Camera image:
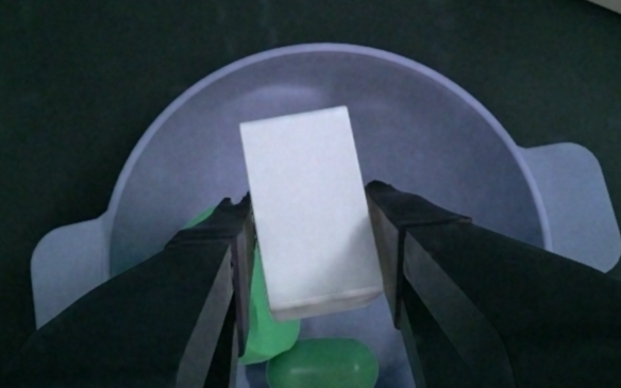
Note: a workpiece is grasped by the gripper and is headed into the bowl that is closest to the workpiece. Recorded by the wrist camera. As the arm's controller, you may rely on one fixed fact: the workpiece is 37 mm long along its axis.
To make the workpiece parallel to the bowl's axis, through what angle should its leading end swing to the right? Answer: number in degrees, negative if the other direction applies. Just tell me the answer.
0
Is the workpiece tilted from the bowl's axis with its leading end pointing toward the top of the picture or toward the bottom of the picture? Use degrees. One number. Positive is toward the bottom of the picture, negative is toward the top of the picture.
0
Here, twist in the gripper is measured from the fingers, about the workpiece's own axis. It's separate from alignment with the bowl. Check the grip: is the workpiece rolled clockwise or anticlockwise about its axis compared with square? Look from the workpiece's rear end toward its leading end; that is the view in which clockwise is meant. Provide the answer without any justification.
Anticlockwise
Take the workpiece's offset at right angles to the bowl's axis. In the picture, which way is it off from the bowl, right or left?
left
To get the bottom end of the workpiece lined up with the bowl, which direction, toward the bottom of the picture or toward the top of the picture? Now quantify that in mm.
Up, 0.6 mm
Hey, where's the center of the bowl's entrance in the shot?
[327, 248]
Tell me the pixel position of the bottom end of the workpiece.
[306, 237]
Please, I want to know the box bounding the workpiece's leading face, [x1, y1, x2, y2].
[249, 156, 365, 323]
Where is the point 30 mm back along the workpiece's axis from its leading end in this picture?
[308, 210]
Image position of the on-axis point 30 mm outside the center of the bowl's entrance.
[334, 227]
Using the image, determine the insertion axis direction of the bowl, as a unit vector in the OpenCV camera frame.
[-0.01, 0.26, 0.97]
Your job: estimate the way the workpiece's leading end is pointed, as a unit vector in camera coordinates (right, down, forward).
[0.00, 0.26, 0.97]
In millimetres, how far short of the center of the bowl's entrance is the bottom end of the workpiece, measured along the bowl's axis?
Can't tell exactly from nearly end-on: about 12 to 32 mm. A look from the side would help.
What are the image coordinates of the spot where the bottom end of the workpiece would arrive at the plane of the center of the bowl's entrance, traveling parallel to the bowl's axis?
[304, 251]
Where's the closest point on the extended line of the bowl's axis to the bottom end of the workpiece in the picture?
[332, 234]
